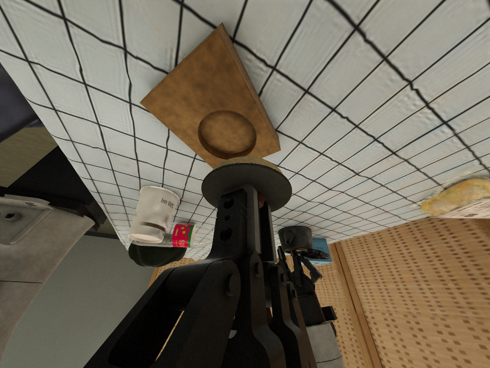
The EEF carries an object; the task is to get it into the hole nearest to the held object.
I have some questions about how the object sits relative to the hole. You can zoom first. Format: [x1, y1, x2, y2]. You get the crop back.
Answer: [150, 30, 360, 240]
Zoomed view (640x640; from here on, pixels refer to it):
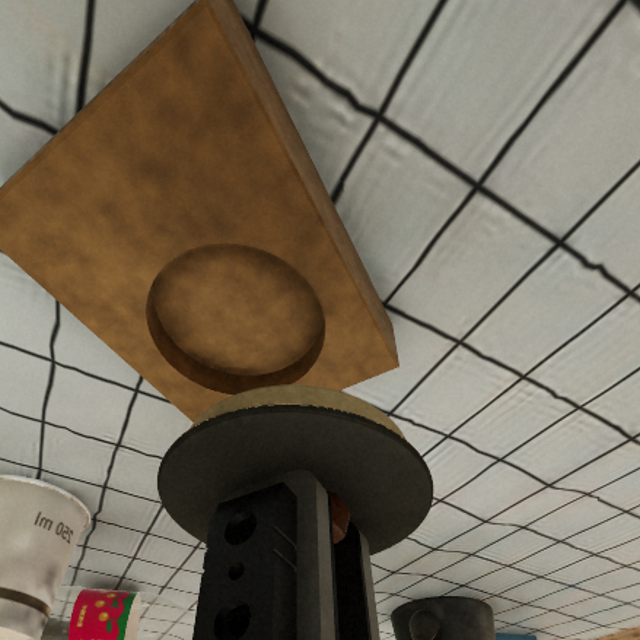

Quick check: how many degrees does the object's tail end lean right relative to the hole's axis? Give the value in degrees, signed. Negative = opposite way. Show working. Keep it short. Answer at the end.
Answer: Leading end at [295, 466]
10 mm back along its center line: [294, 502]
If it were straight, that would be at [294, 502]
The difference has a component of 0.7 px left
At about 4.45 px/mm, that's 0.7 / 4.45 = 0.2 mm
Its tail end leans asin(0.2 / 10) = 1° that way, so its leading end points right
So: -1

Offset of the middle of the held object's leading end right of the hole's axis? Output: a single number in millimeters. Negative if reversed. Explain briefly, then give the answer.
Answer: Leading end at [295, 466], hole at [236, 331]
Gap along the axis ≈ 67.2 mm
Pushed straight in, it lands at [300, 301]
Its miss has a component of 60.8 px right
Scale that way ≈ 2.98 px/mm
Offset = 60.8 / 2.98 = 20.4 mm
So: 20.4

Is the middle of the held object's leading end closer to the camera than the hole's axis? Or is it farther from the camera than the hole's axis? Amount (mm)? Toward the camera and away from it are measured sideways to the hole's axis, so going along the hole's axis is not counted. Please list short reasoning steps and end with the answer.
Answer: Leading end at [295, 466], hole at [236, 331]
Gap along the axis ≈ 67.2 mm
Pushed straight in, it lands at [300, 301]
Its miss has a component of 38.4 px closer to the camera
Scale that way ≈ 2.56 px/mm
Offset = 38.4 / 2.56 = 15.0 mm
So: Closer, 15.0 mm
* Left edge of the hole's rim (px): [146, 320]
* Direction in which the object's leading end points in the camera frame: [0.05, -0.79, 0.61]
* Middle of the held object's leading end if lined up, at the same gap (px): [210, 493]
